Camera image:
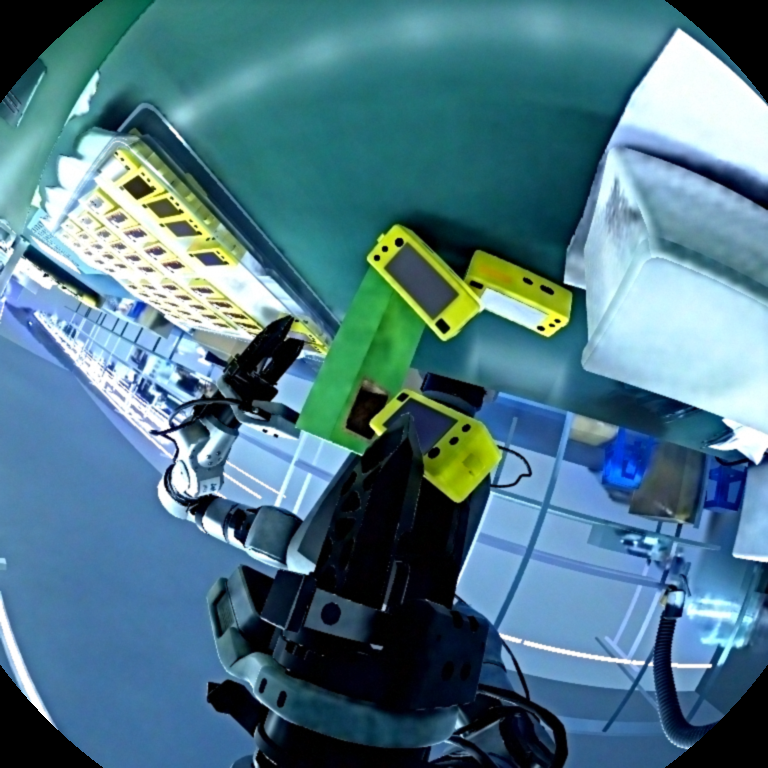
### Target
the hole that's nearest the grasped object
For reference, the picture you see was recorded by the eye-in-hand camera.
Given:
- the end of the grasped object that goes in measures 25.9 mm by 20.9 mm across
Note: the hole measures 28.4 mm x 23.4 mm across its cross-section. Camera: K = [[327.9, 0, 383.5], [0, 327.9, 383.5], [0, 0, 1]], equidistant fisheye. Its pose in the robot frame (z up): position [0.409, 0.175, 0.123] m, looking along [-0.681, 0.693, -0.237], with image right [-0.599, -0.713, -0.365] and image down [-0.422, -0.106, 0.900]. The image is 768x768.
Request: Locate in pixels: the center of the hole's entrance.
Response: (368, 410)
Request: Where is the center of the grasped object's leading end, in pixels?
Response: (396, 418)
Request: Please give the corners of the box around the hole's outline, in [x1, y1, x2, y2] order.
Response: [344, 378, 389, 440]
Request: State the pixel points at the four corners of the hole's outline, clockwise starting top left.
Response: (364, 378), (389, 396), (371, 440), (344, 427)
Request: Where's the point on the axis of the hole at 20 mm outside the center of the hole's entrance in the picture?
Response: (394, 417)
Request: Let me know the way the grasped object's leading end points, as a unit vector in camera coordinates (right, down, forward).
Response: [-0.41, -0.20, 0.89]
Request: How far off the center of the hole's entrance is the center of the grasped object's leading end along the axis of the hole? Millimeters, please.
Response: 23.1 mm
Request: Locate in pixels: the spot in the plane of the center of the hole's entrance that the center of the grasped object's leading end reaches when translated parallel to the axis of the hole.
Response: (365, 410)
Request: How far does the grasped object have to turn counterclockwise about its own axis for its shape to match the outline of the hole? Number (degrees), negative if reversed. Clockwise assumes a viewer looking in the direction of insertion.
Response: 18
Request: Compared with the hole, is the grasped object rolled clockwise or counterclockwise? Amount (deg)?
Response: Clockwise, 18°
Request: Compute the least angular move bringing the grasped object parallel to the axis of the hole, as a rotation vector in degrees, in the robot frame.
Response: [14, 0, -16]
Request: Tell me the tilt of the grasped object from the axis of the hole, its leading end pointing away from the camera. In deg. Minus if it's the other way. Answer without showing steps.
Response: 19
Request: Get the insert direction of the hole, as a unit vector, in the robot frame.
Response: [0.00, 1.00, 0.00]
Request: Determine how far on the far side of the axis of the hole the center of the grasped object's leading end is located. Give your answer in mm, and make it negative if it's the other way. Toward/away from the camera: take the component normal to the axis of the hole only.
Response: -1.7
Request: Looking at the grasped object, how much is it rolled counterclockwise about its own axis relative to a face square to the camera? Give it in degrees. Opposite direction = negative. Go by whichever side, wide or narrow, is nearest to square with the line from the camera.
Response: -15
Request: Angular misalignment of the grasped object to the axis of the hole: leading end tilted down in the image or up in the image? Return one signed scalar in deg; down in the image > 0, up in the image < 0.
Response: -10
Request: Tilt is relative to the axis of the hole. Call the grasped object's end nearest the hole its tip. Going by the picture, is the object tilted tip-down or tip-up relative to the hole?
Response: tip-up
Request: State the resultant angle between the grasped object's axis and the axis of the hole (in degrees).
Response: 21°
